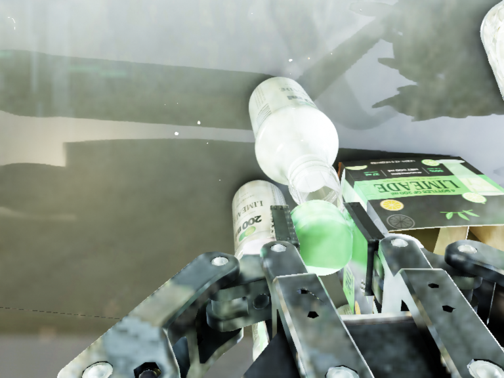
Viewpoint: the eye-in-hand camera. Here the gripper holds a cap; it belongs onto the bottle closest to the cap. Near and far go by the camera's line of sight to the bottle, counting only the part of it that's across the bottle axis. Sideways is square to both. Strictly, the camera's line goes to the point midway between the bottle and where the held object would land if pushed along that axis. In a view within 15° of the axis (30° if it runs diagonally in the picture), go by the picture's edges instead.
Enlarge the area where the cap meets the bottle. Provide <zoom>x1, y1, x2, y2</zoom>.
<zoom>250, 160, 400, 310</zoom>
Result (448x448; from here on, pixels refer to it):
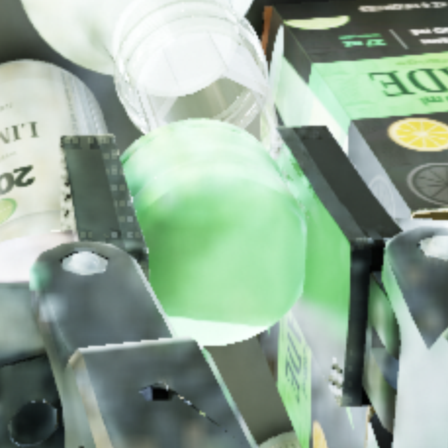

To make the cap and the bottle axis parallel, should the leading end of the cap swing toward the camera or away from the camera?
toward

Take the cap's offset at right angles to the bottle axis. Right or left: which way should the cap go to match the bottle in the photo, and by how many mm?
Right, 7.1 mm

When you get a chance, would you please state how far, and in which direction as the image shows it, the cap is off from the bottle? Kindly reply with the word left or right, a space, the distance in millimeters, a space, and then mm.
left 7.1 mm

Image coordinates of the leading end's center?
x=192, y=200

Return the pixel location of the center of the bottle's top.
x=215, y=127

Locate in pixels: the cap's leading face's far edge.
x=222, y=271

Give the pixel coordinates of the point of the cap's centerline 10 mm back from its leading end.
x=205, y=235

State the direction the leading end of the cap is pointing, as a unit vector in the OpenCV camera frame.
[-0.04, -0.38, 0.92]

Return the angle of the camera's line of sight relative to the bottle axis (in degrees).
33

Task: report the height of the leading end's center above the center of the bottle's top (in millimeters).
18.1

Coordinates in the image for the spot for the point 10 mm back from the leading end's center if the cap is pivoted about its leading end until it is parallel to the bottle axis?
x=207, y=241

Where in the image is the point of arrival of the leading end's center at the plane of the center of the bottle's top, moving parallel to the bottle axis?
x=167, y=135

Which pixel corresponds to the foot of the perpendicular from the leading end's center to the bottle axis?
x=244, y=192
